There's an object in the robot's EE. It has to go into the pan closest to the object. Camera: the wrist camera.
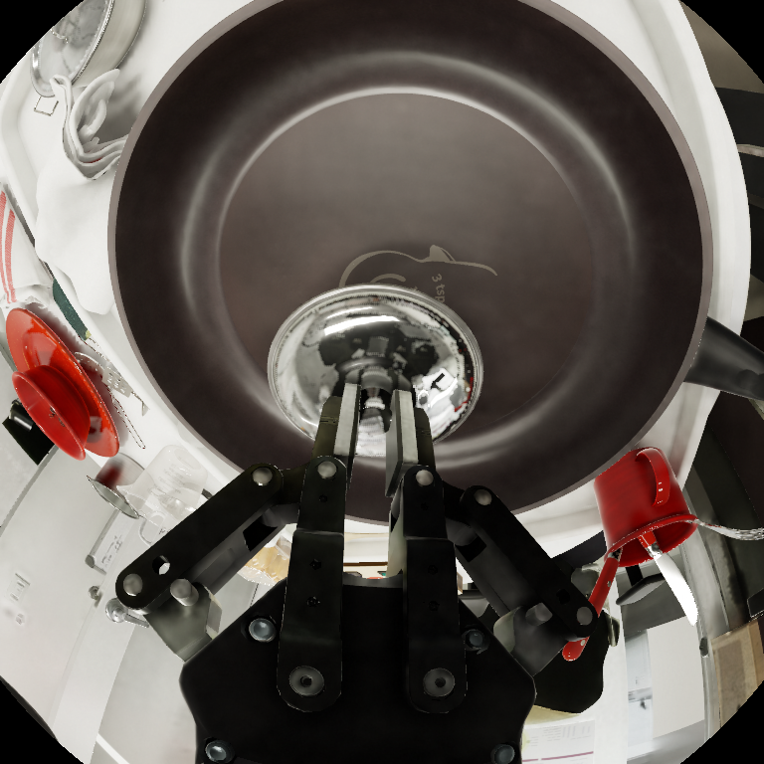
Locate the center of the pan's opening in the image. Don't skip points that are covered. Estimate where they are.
[385, 350]
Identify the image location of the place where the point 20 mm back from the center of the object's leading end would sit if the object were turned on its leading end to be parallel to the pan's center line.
[366, 416]
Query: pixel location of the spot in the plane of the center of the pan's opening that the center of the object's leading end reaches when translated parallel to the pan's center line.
[377, 375]
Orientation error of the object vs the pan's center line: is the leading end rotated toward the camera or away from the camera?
away
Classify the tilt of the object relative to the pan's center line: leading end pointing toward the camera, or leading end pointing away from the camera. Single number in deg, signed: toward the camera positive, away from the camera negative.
-2
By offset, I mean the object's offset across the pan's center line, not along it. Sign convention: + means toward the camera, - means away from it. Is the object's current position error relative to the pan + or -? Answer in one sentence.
The error is -.
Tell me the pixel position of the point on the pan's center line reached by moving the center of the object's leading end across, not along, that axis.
[382, 360]
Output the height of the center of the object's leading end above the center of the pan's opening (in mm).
6.8 mm
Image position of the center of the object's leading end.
[374, 384]
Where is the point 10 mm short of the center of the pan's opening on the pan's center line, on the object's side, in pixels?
[381, 364]
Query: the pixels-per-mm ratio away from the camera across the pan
1.9
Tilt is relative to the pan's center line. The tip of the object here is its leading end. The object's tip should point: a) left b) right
b
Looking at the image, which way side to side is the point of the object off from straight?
Left
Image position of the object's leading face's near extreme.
[400, 284]
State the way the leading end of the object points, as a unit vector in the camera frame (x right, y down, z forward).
[0.02, -0.62, 0.78]
